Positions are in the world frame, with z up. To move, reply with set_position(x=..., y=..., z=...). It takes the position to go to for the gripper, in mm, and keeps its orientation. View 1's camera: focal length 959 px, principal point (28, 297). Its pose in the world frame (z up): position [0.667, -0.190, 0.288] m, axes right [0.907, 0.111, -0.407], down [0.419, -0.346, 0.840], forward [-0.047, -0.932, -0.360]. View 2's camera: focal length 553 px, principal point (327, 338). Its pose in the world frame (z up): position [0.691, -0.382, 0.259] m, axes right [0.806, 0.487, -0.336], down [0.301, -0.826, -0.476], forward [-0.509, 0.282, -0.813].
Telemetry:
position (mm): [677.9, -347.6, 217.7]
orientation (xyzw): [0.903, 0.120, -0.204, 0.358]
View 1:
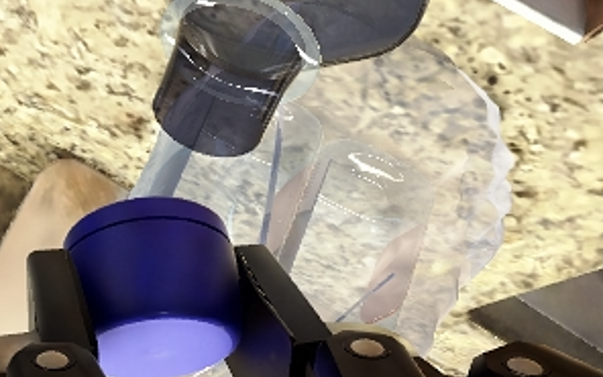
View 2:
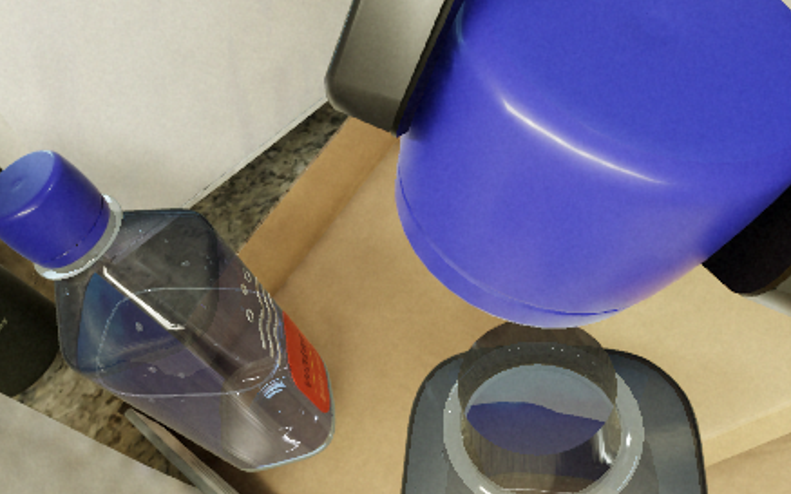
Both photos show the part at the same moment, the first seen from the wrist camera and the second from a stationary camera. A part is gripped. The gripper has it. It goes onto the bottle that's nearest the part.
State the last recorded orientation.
[0.903, 0.120, -0.204, 0.358]
